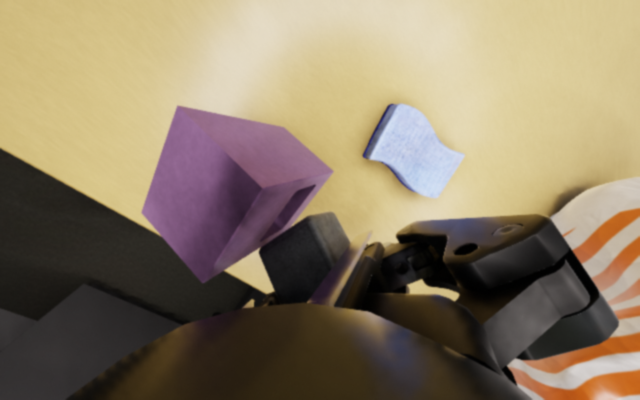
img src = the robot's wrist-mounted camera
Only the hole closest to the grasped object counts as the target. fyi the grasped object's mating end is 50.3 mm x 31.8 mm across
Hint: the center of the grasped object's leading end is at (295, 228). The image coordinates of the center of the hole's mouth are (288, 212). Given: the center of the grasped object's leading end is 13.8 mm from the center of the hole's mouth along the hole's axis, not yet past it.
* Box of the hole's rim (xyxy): [258, 183, 317, 243]
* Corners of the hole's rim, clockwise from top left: (296, 190), (317, 183), (283, 228), (258, 243)
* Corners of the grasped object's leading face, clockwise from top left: (256, 248), (308, 214), (332, 209), (285, 239)
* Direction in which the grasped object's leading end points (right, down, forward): [-0.46, -0.86, 0.21]
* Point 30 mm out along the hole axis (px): (318, 241)
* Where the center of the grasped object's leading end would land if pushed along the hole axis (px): (280, 214)

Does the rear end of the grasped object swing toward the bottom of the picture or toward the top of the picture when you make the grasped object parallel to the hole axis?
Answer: Up

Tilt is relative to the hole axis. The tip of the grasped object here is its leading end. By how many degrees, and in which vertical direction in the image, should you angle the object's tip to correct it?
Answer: 19° down

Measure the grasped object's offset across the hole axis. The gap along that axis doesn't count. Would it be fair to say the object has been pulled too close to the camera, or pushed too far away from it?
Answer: pulled

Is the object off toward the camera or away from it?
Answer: toward
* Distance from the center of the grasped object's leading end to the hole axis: 14.2 mm
